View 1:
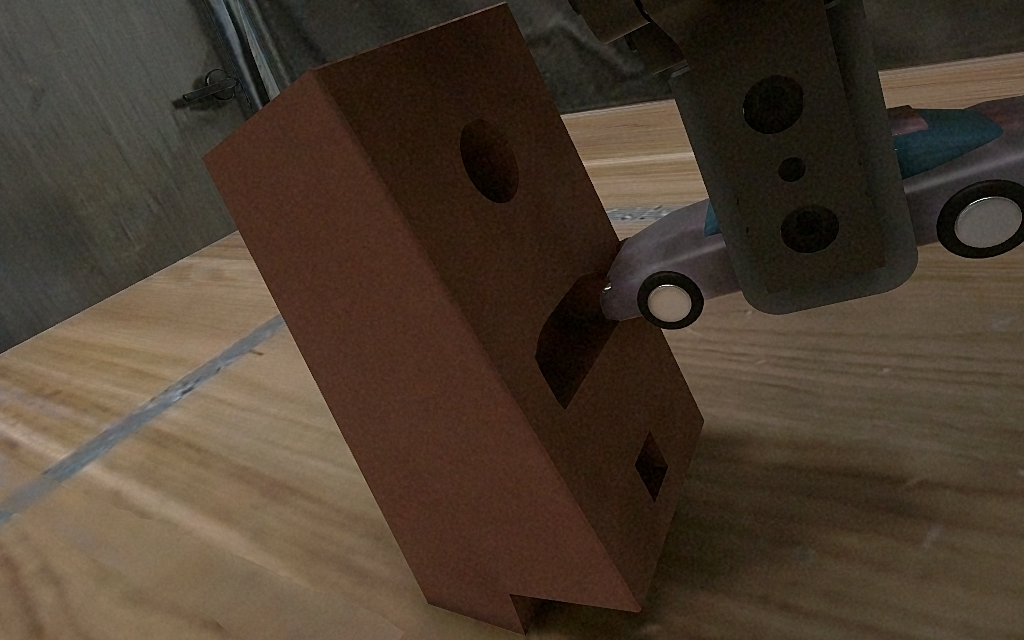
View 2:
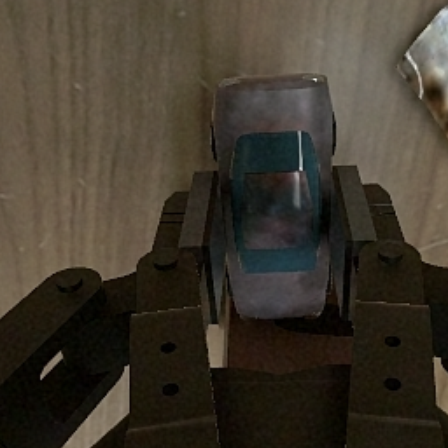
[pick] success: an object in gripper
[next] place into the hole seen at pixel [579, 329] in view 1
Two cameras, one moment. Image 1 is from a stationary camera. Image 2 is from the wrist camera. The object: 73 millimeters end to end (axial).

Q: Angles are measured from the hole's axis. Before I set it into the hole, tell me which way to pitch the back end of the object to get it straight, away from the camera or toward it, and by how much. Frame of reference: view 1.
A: Toward the camera by 9°
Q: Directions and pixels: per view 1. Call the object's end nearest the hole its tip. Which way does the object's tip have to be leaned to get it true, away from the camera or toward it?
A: Away
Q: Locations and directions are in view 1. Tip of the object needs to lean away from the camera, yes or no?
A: Yes
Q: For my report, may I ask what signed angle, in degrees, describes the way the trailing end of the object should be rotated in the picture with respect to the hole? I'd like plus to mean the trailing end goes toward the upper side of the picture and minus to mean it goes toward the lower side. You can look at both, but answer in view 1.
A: -2°
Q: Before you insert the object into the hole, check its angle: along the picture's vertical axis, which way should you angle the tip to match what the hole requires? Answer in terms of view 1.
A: Up
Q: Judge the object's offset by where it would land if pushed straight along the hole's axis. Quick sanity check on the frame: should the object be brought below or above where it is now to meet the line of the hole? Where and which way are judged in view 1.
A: Below
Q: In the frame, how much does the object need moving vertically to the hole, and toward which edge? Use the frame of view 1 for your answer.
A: 7.7 mm, toward the bottom edge
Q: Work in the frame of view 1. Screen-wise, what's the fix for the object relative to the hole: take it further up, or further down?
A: Take it further down on the screen.
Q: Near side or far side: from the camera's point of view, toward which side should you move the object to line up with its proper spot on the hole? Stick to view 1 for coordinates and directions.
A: Near side
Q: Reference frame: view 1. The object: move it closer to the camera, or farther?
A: Closer
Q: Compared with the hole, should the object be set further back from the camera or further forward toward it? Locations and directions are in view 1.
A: Further forward
